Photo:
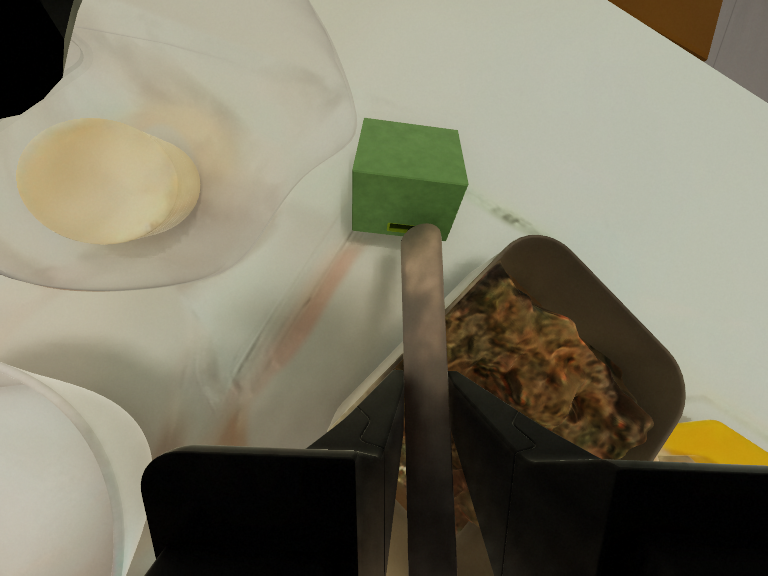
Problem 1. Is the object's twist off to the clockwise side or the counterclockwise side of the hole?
counterclockwise

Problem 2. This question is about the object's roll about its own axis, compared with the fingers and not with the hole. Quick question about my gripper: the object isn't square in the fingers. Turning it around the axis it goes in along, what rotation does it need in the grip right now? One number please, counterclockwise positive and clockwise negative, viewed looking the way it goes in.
-20°

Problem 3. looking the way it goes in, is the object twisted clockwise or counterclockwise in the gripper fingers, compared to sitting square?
counterclockwise

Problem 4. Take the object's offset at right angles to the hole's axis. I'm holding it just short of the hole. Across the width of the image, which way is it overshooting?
To the right.

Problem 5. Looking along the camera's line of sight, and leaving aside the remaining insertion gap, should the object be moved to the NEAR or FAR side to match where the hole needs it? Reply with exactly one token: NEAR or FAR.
FAR

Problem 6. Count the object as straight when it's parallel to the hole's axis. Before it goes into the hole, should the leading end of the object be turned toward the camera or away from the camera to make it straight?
away
